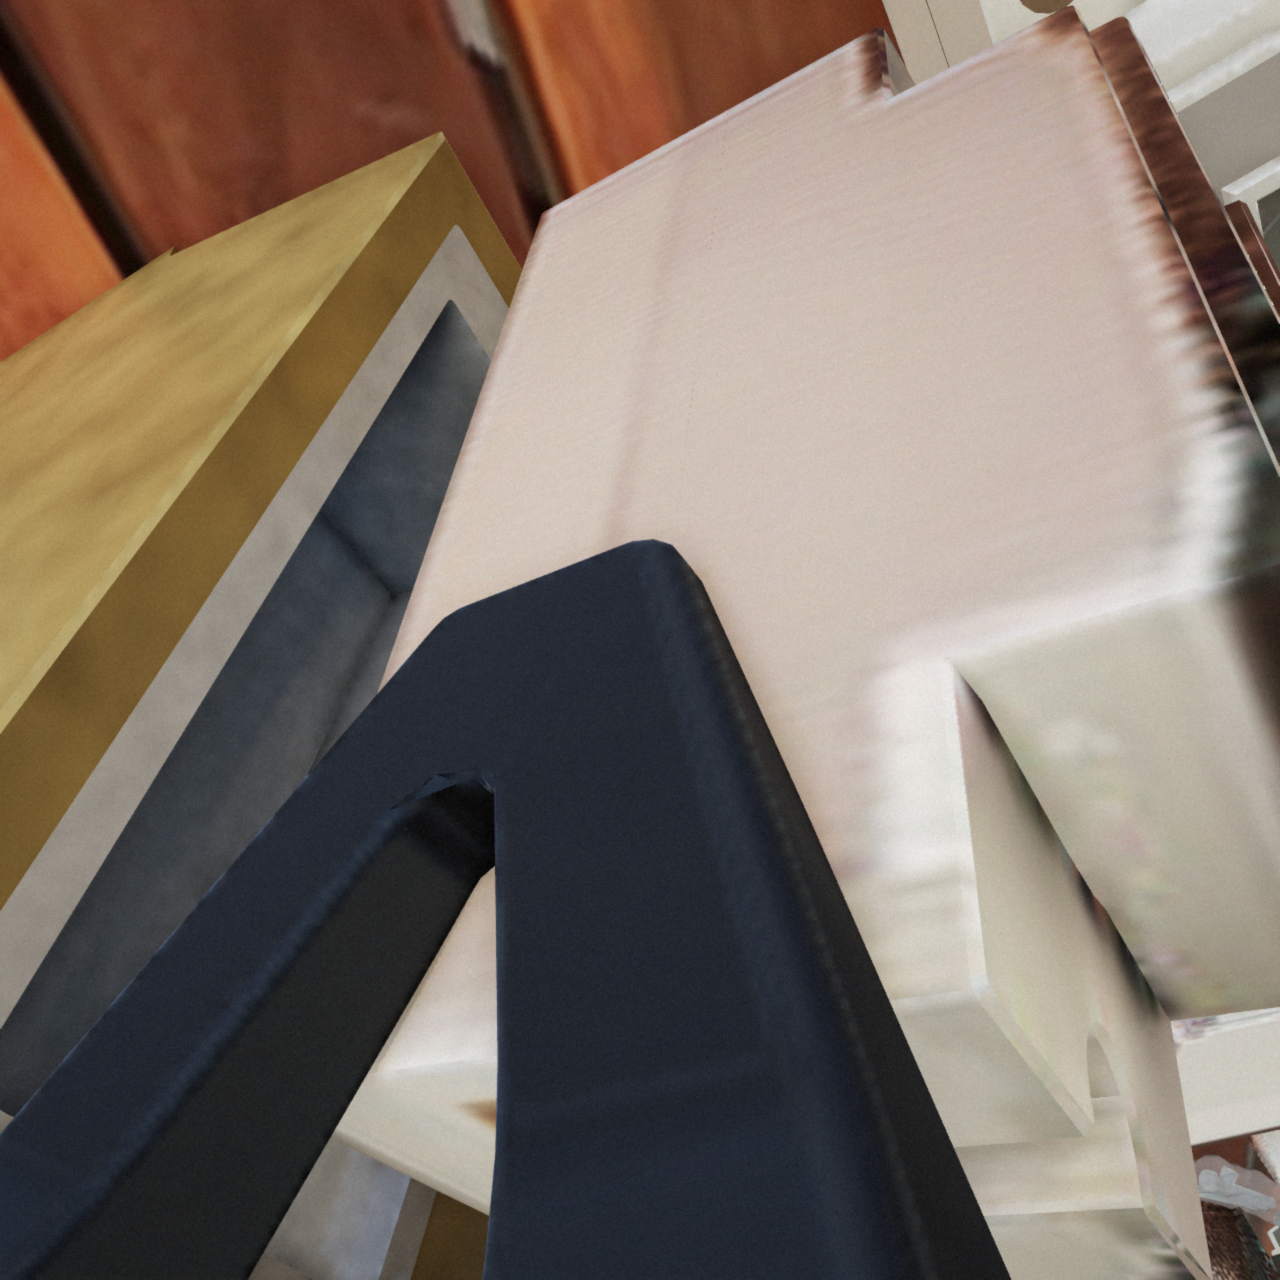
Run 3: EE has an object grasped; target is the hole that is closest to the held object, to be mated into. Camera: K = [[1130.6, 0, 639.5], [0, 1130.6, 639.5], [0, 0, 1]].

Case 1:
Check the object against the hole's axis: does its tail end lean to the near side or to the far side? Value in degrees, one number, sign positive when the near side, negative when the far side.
+1
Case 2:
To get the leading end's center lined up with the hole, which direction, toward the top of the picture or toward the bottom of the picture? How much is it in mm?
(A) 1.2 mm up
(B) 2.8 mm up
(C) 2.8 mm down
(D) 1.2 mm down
C
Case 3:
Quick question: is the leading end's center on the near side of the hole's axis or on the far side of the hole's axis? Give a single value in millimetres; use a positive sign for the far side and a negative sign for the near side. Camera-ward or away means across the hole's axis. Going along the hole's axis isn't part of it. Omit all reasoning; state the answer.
-1.9
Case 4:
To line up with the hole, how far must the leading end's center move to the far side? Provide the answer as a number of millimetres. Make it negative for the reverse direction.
+1.9
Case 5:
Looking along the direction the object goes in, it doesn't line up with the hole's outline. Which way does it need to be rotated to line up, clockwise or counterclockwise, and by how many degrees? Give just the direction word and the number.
clockwise 3
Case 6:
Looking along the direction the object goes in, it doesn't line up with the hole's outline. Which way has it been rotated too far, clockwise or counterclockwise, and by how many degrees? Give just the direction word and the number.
counterclockwise 3
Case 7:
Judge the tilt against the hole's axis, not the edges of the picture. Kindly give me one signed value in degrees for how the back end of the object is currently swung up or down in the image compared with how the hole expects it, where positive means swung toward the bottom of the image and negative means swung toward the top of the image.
-8°
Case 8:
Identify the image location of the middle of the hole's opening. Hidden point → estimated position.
(416, 726)
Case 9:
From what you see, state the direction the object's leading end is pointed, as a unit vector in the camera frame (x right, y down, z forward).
[-0.83, 0.29, 0.47]
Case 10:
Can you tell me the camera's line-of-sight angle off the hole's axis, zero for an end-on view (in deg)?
51
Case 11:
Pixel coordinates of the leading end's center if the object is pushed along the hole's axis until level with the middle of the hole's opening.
(396, 695)
